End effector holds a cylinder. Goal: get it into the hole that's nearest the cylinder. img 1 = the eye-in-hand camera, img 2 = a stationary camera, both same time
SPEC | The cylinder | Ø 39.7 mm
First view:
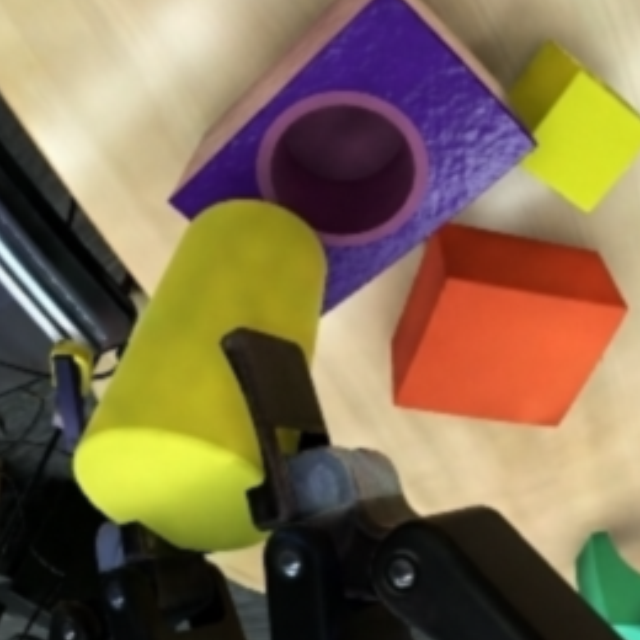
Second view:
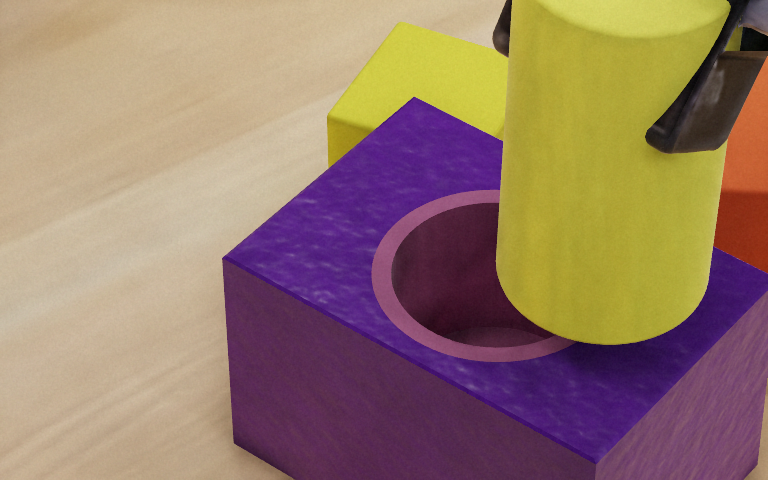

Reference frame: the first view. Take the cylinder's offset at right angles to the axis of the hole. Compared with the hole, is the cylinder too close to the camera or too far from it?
Too far

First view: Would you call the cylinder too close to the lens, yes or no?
No

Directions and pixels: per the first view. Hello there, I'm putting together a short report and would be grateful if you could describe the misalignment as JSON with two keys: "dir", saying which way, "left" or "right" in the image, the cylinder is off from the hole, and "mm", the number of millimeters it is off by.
{"dir": "left", "mm": 20.5}

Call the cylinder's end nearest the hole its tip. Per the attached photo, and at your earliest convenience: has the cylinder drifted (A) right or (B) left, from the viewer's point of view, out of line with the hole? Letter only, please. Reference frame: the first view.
B

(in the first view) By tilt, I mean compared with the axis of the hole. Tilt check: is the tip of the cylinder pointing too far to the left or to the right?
right

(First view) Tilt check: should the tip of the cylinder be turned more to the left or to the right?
left

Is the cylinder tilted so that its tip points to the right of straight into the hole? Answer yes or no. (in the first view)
yes
